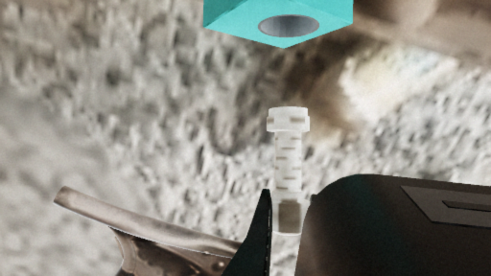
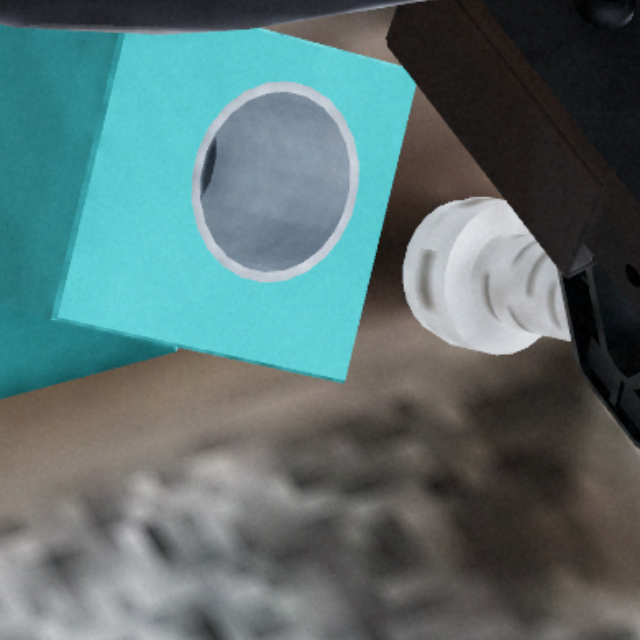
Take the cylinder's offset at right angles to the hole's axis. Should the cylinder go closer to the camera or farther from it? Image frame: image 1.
Closer
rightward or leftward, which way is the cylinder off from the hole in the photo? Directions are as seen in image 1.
rightward
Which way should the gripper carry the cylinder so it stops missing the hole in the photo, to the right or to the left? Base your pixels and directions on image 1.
It should carry it to the left.
